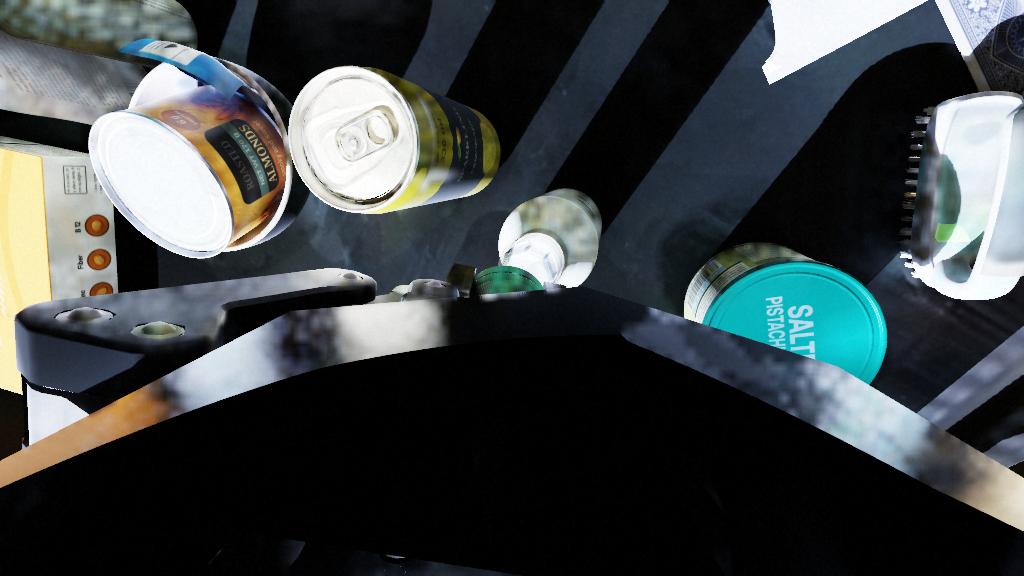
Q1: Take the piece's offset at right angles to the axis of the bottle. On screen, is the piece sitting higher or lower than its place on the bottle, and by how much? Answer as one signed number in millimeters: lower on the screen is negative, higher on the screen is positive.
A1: -3.7 mm
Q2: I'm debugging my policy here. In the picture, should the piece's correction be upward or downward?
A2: Upward
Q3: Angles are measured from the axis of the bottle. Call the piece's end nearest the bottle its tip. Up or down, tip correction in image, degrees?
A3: Down 25.2°
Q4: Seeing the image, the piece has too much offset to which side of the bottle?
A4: The left
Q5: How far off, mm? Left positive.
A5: 3.1 mm
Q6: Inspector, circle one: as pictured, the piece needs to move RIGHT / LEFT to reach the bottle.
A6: Right
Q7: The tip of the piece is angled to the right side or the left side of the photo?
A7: It is angled to the left side.
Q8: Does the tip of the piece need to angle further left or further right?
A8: Further right
